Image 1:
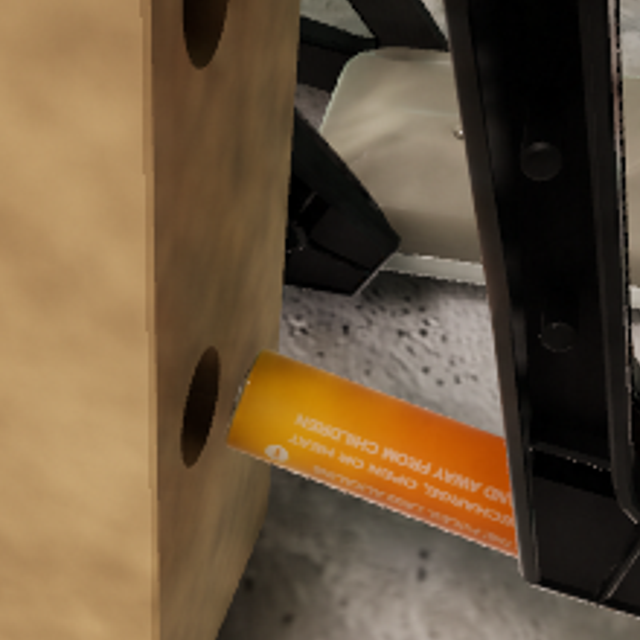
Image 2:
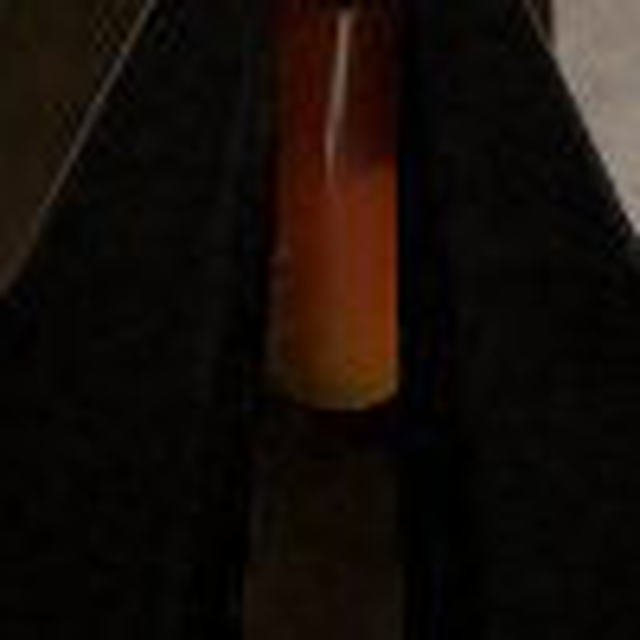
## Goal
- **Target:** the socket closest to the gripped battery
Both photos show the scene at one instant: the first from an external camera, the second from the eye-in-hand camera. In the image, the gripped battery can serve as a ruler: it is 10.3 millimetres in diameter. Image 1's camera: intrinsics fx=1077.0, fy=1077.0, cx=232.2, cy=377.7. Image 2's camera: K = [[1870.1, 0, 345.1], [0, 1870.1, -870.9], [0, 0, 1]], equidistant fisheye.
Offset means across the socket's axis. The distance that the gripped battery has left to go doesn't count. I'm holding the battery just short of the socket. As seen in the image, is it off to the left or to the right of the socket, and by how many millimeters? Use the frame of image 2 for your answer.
To the left, 2.8 mm
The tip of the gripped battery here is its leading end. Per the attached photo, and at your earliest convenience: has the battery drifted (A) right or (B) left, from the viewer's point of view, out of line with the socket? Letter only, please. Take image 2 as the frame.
B
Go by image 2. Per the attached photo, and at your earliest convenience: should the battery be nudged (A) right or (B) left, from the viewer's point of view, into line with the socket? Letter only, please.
A
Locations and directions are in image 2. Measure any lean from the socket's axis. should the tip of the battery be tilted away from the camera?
yes
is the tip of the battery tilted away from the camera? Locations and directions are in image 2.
no
